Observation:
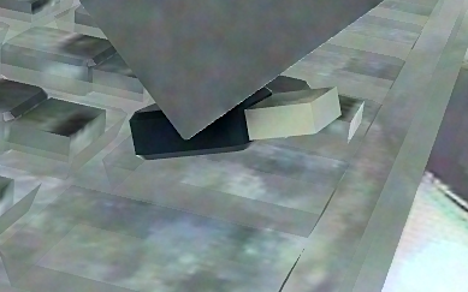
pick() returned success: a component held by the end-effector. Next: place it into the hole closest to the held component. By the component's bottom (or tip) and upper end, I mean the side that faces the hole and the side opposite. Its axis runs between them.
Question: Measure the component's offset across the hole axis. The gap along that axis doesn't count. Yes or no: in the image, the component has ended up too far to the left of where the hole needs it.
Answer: No
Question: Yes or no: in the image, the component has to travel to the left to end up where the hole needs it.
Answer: Yes
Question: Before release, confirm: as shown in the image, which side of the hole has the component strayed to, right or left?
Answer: Right
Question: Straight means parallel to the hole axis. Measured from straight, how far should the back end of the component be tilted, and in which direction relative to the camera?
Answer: 14°, toward the camera
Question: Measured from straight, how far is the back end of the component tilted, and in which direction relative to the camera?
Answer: 14°, away from the camera
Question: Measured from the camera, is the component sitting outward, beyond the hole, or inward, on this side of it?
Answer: Inward
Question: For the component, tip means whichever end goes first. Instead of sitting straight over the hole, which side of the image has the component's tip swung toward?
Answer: Right
